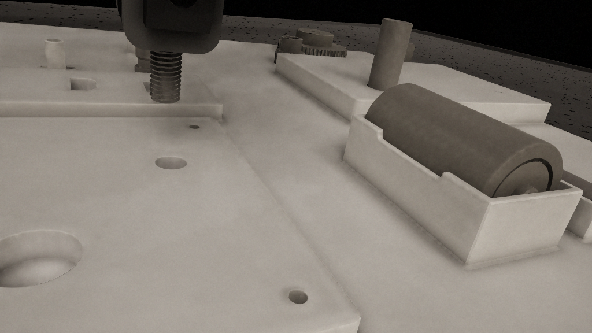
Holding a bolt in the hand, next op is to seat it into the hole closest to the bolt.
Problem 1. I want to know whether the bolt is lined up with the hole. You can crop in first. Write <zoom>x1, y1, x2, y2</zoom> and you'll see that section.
<zoom>40, 10, 250, 220</zoom>
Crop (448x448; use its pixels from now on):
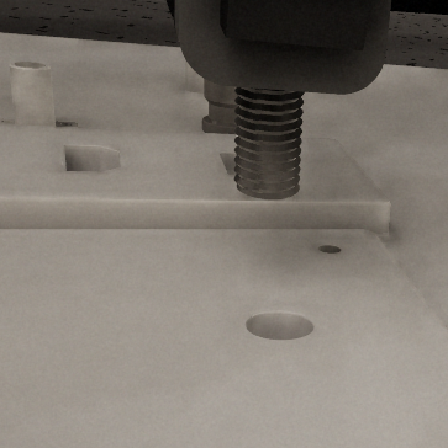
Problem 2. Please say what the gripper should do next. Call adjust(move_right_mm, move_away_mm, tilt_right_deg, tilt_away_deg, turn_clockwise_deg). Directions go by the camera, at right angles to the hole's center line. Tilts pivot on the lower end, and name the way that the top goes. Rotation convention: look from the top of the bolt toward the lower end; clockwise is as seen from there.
adjust(2.1, -2.5, -1, 5, 0)
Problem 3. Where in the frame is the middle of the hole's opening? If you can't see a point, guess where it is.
(280, 324)
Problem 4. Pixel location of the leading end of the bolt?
(267, 187)
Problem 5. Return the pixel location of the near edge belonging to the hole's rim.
(280, 339)
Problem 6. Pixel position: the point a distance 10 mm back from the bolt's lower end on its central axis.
(269, 113)
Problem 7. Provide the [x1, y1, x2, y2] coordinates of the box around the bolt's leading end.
[233, 175, 299, 199]
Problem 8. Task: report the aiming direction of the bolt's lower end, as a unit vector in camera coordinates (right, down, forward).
[-0.18, 0.86, 0.48]
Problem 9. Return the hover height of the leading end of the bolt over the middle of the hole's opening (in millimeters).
18.9 mm
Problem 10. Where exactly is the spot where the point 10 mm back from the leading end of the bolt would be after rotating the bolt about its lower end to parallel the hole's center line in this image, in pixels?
(268, 111)
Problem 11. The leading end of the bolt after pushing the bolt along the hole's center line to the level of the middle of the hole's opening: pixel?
(264, 316)
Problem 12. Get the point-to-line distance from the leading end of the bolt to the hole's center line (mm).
3.3 mm
